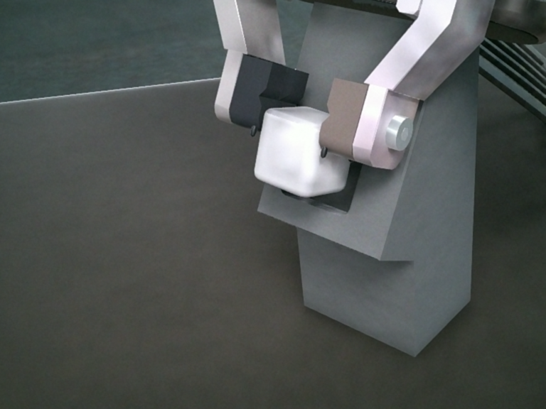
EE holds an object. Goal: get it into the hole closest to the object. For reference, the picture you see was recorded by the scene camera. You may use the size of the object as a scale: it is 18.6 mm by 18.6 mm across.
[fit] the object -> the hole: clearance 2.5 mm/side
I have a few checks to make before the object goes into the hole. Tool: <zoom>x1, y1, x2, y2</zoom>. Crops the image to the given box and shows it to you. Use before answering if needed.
<zoom>260, 0, 510, 250</zoom>
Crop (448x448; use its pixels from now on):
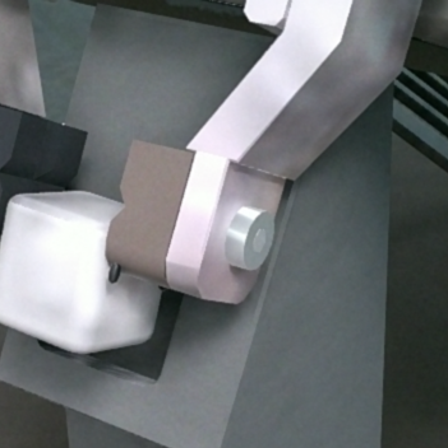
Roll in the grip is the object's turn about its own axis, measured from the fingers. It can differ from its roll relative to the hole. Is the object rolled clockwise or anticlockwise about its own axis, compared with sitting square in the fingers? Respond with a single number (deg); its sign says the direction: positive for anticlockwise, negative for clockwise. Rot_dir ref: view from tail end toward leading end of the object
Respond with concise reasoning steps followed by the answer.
Across its leading end, its midline runs from [108, 324] to [132, 204]
Square in the fingers, that would run from [109, 324] to [131, 203]
So it's rolled about 1° clockwise
Answer: -1
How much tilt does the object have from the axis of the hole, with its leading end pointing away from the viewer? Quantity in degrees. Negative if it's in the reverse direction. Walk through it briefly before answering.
Leading end at [120, 265]
10 mm back along its center line: [77, 270]
If it were straight, that would be at [80, 257]
The difference has a component of 1.2 px away from the viewer
At about 5.77 px/mm, that's 1.2 / 5.77 = 0.2 mm
Its tail end leans asin(0.2 / 10) = 1° that way, so its leading end points toward the viewer
Answer: -1
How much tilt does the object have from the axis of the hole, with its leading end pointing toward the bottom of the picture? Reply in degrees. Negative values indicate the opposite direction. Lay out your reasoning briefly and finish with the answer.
Leading end at [120, 265]
10 mm back along its center line: [77, 270]
If it were straight, that would be at [80, 257]
The difference has a component of 12.5 px toward the bottom of the picture
At about 7.11 px/mm, that's 12.5 / 7.11 = 1.8 mm
Its tail end leans asin(1.8 / 10) = 10° that way, so its leading end points toward the top of the picture
Answer: -10
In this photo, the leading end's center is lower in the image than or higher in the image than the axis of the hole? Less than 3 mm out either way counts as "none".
Higher
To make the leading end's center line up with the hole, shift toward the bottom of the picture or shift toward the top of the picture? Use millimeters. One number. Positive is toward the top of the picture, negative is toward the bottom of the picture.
-4.1
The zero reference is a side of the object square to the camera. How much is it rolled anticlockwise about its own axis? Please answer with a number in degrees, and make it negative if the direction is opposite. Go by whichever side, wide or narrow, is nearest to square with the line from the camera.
-22
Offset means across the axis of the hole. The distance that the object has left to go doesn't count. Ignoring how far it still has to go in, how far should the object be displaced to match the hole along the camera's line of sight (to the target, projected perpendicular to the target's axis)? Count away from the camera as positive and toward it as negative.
+2.5 mm
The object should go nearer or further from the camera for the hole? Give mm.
Further, 2.5 mm.
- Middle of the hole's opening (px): [113, 292]
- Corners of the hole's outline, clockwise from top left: [73, 196], [201, 234], [155, 391], [32, 345]
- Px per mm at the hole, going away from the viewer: 5.6
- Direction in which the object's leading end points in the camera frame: [0.64, -0.12, 0.76]
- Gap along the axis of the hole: 3.2 mm
